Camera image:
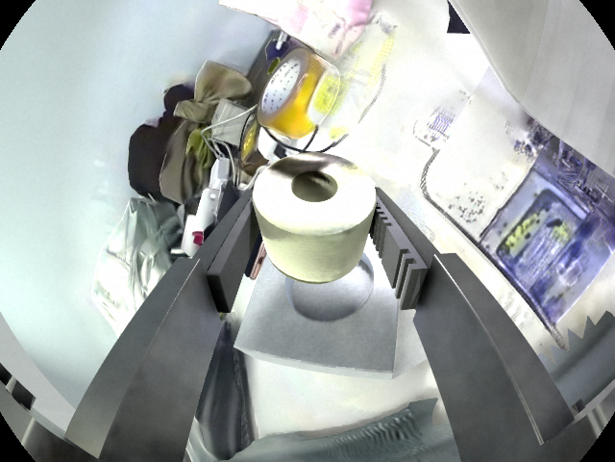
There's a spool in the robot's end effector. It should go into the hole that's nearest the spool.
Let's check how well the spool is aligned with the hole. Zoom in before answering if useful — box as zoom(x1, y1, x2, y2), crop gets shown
zoom(200, 70, 460, 330)
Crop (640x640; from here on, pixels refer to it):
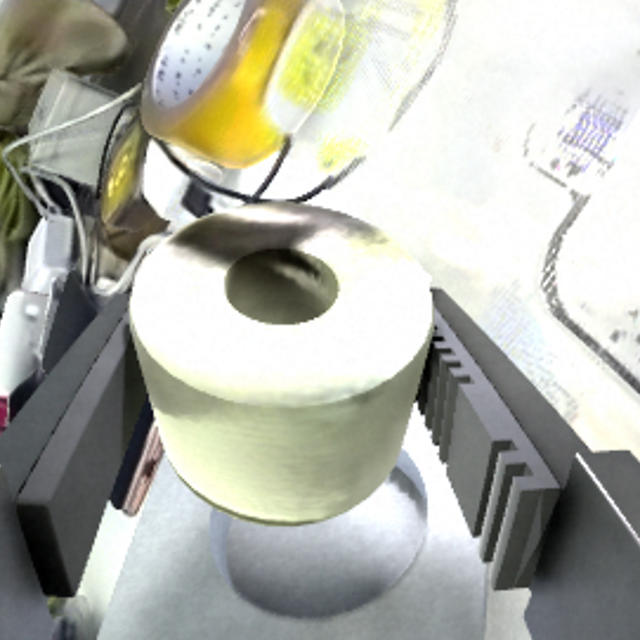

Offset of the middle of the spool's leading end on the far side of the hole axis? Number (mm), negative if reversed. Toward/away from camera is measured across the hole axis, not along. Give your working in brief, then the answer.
Leading end at [282, 418], hole at [314, 511]
Gap along the axis ≈ 26.8 mm
Pushed straight in, it lands at [316, 499]
Its miss has a component of 10.6 px to the far side
Scale that way ≈ 4.07 px/mm
Offset = 10.6 / 4.07 = 2.6 mm
Answer: 2.6

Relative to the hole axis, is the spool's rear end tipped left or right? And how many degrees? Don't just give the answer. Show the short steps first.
Leading end at [282, 418]
30 mm back along its center line: [282, 283]
If it were straight, that would be at [225, 282]
The difference has a component of 50.6 px right
At about 7.34 px/mm, that's 50.6 / 7.34 = 6.9 mm
Its rear end leans asin(6.9 / 30) = 13° that way, so its leading end points left
Answer: 13° right

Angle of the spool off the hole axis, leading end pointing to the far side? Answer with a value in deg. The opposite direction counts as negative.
8
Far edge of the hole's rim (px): [281, 431]
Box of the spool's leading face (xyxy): [162, 330, 402, 529]
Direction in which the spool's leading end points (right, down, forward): [0.02, 0.63, 0.78]
